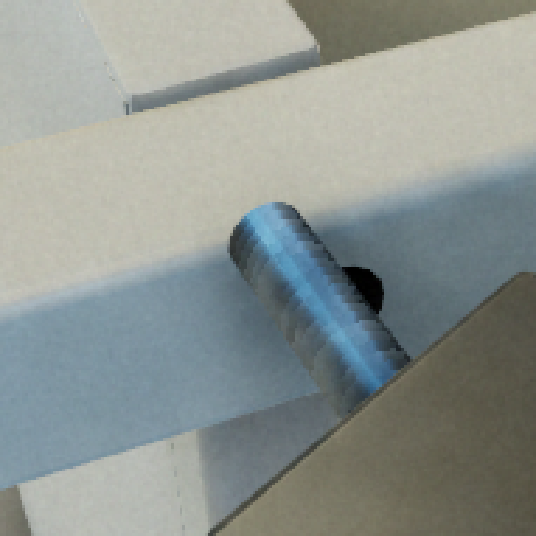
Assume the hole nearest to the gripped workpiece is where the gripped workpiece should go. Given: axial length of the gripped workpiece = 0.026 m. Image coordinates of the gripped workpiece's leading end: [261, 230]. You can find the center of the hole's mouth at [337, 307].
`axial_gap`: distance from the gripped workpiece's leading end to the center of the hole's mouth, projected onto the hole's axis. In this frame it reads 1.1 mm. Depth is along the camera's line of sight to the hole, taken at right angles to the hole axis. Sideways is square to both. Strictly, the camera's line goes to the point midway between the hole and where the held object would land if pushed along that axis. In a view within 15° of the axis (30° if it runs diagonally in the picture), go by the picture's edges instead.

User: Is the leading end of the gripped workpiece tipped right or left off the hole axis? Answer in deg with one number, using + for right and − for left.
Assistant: -4
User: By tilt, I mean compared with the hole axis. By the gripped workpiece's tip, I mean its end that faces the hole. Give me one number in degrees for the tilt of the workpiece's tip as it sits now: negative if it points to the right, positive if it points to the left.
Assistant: +4°
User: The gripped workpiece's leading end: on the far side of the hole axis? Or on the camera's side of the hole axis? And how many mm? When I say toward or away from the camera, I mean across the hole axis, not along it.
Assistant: Camera's side, 10 mm
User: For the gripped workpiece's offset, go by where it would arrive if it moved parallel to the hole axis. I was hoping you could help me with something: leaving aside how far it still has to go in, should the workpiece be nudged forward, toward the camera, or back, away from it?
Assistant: back
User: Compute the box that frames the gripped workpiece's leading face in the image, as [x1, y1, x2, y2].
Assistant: [224, 196, 298, 265]
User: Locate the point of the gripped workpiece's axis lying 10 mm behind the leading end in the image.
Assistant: [339, 338]
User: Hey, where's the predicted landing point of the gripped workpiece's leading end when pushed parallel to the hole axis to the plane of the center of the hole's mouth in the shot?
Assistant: [255, 219]
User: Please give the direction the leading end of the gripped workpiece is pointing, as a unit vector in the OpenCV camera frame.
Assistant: [-0.40, -0.40, 0.82]
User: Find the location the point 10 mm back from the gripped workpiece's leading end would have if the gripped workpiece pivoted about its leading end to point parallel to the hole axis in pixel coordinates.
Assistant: [326, 345]
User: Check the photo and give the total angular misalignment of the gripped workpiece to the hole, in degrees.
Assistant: 4°
